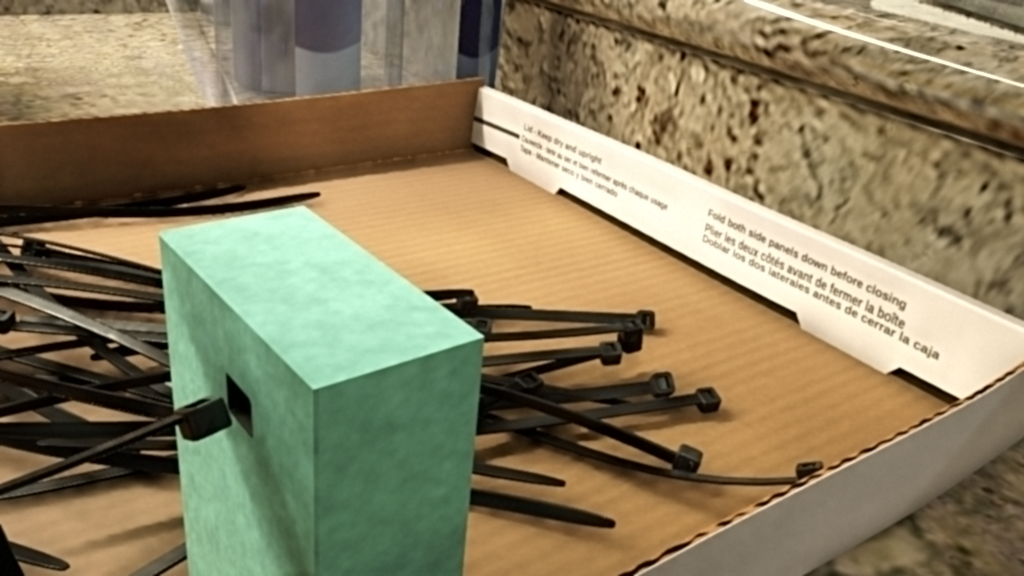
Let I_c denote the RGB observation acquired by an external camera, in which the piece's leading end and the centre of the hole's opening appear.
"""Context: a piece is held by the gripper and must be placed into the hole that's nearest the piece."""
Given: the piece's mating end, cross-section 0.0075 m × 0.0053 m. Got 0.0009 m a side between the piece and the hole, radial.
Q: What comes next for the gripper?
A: Swing the piece's back end 4° toward the top of the picture, pivoting on its leading end. Roll it 27° clockwise, as seen from its back end. Then guide it straight in.
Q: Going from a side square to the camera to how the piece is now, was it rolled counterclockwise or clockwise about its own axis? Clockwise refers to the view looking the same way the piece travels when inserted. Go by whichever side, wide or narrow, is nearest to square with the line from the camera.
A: Clockwise
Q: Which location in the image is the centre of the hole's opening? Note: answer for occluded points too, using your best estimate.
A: (239, 404)
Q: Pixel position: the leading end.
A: (224, 408)
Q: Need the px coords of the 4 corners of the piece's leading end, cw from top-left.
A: (212, 393), (226, 395), (236, 424), (221, 421)
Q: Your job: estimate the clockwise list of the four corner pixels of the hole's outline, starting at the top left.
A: (226, 373), (250, 400), (251, 437), (228, 409)
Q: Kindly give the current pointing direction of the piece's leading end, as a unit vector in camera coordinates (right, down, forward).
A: [0.77, -0.29, 0.58]
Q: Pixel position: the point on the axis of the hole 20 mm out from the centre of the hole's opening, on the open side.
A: (113, 442)
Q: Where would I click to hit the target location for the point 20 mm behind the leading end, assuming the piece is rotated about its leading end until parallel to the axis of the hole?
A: (95, 447)
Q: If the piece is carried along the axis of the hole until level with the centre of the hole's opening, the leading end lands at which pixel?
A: (239, 404)
